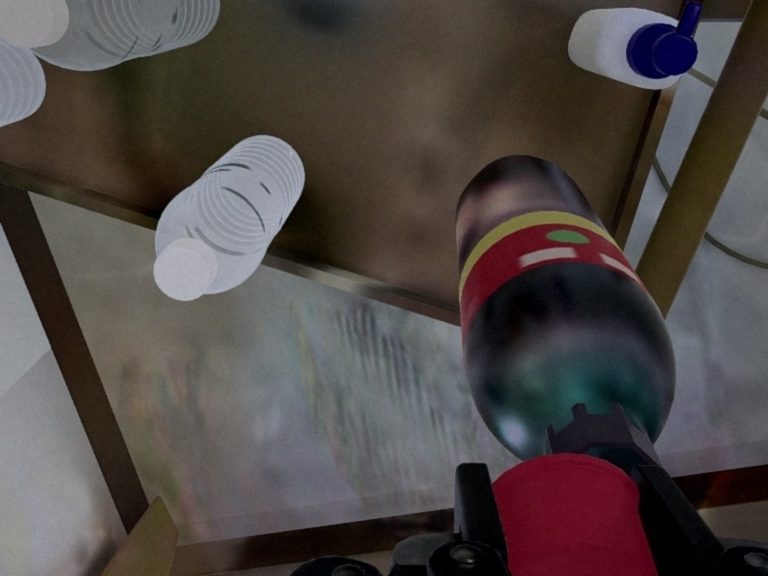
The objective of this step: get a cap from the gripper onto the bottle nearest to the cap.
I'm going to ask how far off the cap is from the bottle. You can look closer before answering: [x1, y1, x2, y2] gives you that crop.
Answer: [410, 236, 750, 576]
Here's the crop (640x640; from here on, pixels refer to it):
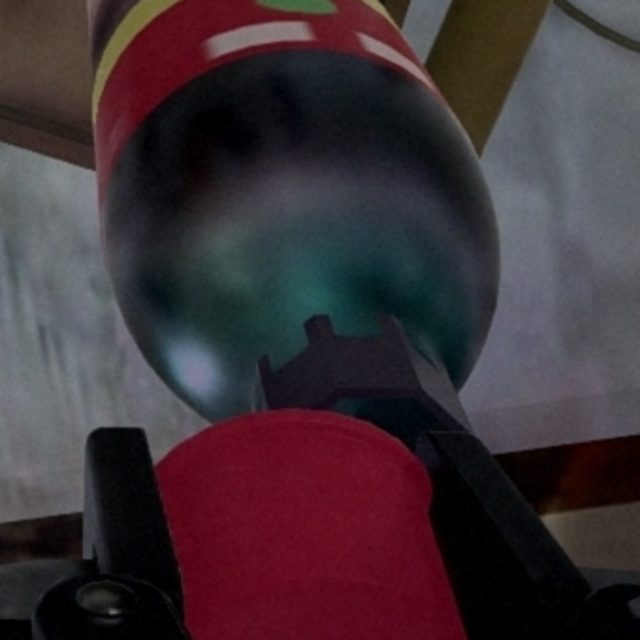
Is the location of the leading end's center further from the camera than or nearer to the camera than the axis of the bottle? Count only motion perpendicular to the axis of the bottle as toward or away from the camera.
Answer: nearer
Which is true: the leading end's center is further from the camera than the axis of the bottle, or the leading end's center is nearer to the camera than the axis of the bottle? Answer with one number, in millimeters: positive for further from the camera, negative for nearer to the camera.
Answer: -11.9
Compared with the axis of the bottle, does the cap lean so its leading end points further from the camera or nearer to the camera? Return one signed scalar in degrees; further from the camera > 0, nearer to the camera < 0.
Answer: -9
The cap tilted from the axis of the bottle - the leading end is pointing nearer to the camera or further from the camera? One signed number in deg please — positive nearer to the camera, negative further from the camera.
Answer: 9
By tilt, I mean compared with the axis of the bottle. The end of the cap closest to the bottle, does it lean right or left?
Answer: It leans right.
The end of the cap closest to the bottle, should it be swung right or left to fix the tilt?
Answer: It should be swung left.
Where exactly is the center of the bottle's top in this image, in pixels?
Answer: (371, 472)
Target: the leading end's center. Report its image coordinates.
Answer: (281, 519)
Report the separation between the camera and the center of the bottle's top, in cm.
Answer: 19.3 cm
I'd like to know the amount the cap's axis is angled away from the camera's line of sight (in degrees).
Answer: 48 degrees
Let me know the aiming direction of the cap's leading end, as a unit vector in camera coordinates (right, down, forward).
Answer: [0.04, -0.51, 0.86]
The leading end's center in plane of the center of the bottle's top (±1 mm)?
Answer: no
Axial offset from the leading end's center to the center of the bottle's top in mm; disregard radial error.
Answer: 19.5 mm
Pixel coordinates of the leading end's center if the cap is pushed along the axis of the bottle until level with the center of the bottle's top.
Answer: (256, 416)
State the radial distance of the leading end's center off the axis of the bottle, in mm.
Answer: 16.4 mm
